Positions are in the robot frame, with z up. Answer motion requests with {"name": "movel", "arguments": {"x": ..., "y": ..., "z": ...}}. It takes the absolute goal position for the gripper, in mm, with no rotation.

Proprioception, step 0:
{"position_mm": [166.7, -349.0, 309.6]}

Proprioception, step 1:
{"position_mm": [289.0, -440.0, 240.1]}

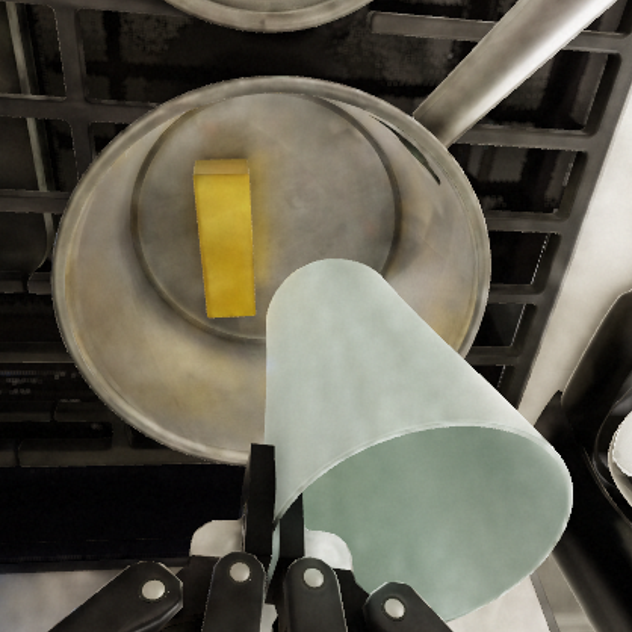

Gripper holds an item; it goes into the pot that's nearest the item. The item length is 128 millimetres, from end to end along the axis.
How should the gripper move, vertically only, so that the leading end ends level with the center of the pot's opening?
{"name": "movel", "arguments": {"x": 289.0, "y": -440.0, "z": 237.4}}
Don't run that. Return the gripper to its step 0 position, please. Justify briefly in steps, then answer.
Now at [289.0, -440.0, 240.1]
Move by [-122.3, 91.0, 69.5]
x: 289.0 - 122.3 = 166.7
y: -440.0 + 91.0 = -349.0
z: 240.1 + 69.5 = 309.6
So: {"name": "movel", "arguments": {"x": 166.7, "y": -349.0, "z": 309.6}}
